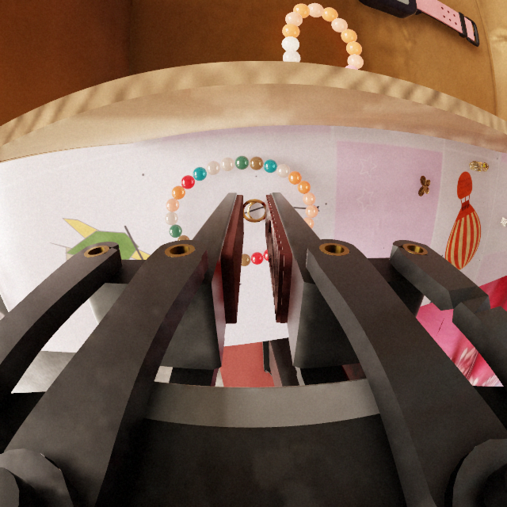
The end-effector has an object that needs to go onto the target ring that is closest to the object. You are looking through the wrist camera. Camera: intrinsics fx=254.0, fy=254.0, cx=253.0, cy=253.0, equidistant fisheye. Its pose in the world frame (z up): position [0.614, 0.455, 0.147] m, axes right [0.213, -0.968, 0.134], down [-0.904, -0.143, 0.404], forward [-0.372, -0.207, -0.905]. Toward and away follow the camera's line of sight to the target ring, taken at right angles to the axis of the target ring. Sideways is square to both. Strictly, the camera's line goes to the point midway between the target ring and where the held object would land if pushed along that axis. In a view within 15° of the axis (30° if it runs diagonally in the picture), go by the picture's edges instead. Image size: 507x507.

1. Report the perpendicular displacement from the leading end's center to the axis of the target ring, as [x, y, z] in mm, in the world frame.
[-5.2, -5.7, 0.0]

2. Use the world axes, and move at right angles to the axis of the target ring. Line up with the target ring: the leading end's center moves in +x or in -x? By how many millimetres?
-x, 5.2 mm

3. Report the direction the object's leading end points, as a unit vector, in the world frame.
[0.27, -0.07, -0.96]

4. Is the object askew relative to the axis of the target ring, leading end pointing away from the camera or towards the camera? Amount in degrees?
Hard to tell from this view: somewhere between 16° towards and 21° away. A closer look or another angle would help.

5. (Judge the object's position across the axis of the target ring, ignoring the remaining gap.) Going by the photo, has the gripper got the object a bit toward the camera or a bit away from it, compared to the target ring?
A bit toward the camera, 7.6 mm.

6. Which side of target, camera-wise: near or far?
Near.

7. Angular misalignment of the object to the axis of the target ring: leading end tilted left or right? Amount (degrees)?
Can't tell exactly from this view: probably between 18° left and 19° right. I'd look again from closer, or from another side.
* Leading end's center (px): (255, 209)
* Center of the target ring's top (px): (257, 211)
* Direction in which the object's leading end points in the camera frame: [-0.01, -0.63, 0.78]
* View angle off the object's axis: 29°
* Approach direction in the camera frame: [-0.13, -0.40, 0.90]
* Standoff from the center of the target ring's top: 20.9 mm
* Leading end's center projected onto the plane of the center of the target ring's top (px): (250, 200)
